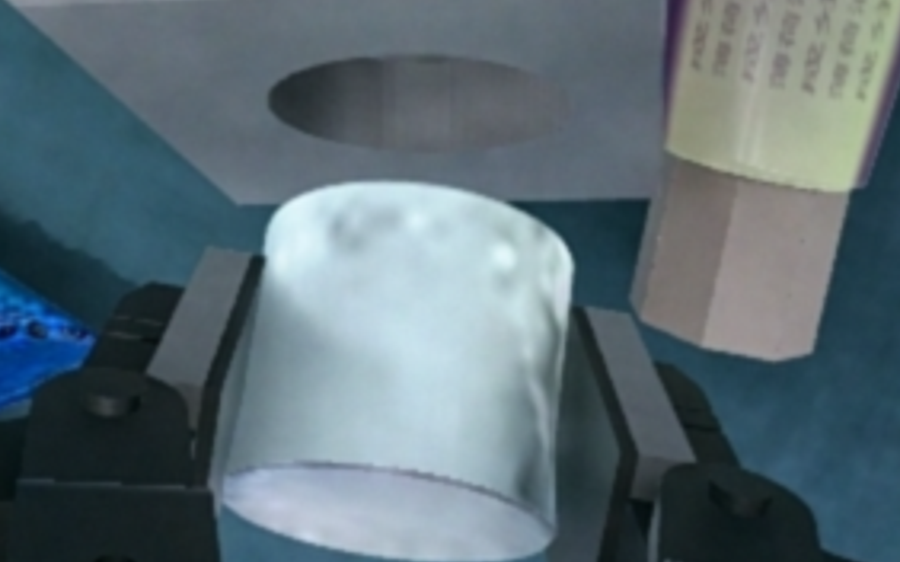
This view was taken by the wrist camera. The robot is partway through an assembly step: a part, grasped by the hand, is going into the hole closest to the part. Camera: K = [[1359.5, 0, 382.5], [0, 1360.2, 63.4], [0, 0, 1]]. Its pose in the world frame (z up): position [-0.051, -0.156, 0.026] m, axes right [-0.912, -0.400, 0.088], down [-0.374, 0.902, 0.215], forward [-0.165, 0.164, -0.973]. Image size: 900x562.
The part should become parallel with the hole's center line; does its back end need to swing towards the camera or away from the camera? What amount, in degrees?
Away, 13 degrees
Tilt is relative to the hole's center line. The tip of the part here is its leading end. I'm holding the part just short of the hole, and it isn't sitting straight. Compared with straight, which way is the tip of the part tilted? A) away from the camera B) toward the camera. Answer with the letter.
A
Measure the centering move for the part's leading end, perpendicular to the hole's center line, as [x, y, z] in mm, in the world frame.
[0.1, 0.3, -0.4]
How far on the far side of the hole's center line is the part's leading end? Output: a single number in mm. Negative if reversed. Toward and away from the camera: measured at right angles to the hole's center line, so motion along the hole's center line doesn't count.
0
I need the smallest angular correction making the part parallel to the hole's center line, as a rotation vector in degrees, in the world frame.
[-10, -7, 6]
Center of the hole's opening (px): [420, 108]
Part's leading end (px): [419, 251]
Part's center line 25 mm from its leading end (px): [391, 472]
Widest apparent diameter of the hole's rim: 307 px
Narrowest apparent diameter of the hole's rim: 97 px
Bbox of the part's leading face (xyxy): [268, 178, 573, 313]
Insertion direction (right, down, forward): [0.03, -0.94, 0.34]
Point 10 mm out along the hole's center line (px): [418, 191]
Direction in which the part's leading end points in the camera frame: [0.13, -0.84, 0.53]
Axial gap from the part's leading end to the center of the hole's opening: 17 mm
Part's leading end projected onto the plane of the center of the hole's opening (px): [422, 107]
